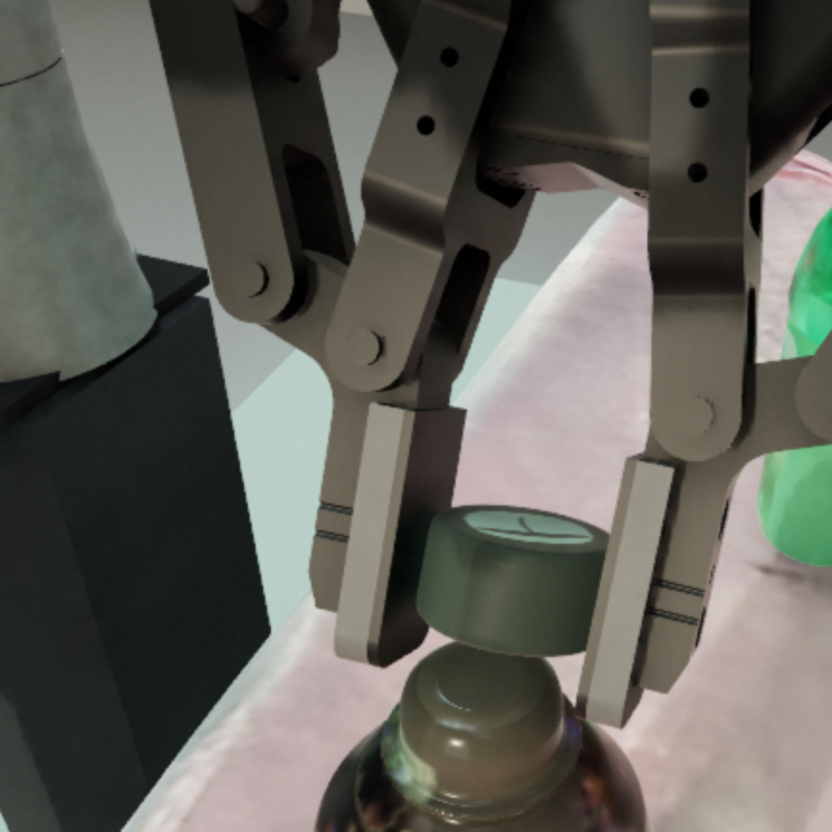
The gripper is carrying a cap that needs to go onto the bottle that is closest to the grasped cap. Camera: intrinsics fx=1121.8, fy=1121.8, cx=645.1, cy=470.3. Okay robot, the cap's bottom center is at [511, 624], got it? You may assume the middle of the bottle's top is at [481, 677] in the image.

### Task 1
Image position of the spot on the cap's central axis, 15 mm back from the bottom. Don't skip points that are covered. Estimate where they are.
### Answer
[527, 528]
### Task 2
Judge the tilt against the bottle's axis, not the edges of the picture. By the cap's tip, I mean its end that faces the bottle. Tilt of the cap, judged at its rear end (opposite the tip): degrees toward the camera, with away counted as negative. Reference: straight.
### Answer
-25.7°
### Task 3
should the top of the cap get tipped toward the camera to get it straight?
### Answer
yes
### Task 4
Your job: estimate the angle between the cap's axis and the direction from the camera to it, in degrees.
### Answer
71.6 deg
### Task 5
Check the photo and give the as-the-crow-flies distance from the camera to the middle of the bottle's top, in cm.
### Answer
18.2 cm
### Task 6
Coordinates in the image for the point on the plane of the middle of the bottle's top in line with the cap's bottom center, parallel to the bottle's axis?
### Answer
[512, 685]
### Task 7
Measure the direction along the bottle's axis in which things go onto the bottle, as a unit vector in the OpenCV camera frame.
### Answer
[-0.06, 0.80, 0.59]
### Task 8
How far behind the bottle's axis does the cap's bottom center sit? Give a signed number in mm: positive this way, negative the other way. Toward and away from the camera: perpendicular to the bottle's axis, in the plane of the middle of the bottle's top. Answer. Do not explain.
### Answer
-2
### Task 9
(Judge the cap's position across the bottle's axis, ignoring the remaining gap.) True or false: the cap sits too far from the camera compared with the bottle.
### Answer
False
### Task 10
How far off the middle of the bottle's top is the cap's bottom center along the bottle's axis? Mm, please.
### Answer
13 mm
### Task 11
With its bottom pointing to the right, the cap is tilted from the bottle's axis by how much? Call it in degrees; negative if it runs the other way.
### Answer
-10.0
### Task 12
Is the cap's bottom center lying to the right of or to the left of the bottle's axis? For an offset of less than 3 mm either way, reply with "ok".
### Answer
right
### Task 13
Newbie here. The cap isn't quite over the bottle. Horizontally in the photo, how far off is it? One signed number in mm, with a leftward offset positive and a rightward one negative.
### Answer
-5 mm
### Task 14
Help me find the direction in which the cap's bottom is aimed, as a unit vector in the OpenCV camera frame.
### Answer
[-0.18, 0.97, 0.17]
